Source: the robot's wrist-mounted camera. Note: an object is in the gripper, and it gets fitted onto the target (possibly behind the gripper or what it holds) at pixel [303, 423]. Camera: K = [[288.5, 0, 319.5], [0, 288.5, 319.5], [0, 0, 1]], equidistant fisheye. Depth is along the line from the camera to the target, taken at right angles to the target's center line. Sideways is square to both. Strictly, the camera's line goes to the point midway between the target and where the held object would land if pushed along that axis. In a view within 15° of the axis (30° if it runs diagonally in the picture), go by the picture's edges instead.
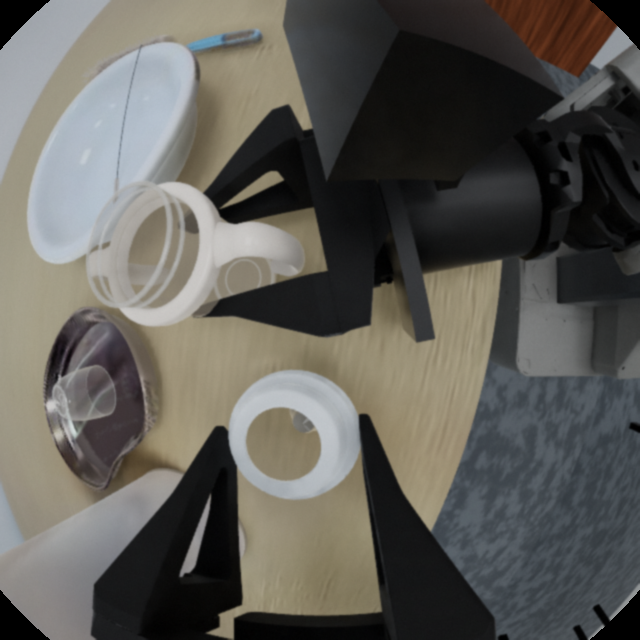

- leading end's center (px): (295, 434)
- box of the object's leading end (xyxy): [234, 370, 361, 494]
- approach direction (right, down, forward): [0.15, -0.01, 0.99]
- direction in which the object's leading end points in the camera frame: [0.10, 0.23, 0.97]
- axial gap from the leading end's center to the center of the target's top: 13.7 mm
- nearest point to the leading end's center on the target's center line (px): (295, 435)
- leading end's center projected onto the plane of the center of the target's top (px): (302, 422)
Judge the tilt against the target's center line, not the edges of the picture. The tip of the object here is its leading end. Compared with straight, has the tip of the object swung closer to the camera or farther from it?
farther
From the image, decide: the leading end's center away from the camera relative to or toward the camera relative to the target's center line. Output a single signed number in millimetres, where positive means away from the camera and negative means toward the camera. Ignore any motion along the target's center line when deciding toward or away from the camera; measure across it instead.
-0.2
